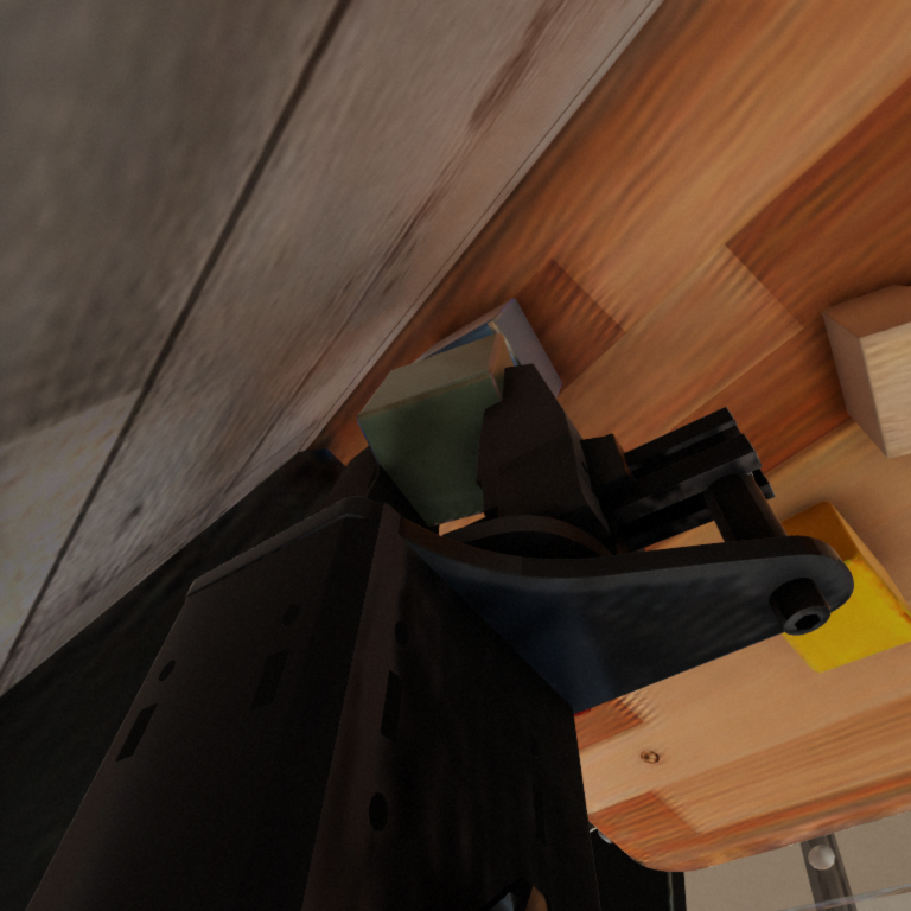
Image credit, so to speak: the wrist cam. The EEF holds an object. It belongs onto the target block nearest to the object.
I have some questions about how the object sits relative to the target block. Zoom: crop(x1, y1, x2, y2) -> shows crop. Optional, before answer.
crop(300, 270, 570, 540)
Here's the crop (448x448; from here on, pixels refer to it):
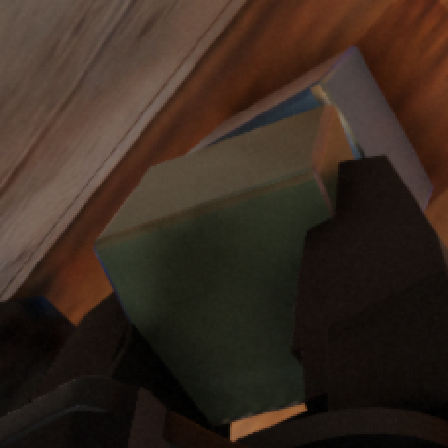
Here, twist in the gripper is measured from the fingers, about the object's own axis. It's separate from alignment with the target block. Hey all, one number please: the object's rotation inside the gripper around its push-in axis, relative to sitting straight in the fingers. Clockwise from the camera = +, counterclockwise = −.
11°
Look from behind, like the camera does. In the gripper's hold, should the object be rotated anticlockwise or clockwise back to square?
It should be rotated anticlockwise by 11 degrees.
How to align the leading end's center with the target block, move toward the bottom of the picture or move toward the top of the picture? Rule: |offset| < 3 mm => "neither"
neither
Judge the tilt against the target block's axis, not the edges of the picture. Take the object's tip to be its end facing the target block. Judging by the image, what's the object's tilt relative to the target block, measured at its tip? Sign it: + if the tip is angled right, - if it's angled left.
-8°
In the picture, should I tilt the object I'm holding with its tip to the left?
No
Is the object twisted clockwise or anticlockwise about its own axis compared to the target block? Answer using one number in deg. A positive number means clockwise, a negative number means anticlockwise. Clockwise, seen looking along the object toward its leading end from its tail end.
+11
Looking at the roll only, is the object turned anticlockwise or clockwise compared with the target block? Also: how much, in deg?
11 degrees clockwise
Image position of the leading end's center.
(274,224)
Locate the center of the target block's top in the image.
(287,208)
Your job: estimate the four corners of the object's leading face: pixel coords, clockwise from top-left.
(146,166), (334,99), (399,280), (221,332)
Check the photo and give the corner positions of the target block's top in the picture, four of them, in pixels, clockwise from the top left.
(164,169), (318,79), (414,248), (259,319)
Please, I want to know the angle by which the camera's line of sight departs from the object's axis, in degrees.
23
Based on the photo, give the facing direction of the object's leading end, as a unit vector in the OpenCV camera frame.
[0.13, -0.45, 0.88]
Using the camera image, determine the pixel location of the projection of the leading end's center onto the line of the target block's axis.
(274,225)
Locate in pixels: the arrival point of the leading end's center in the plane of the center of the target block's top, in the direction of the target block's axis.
(287,207)
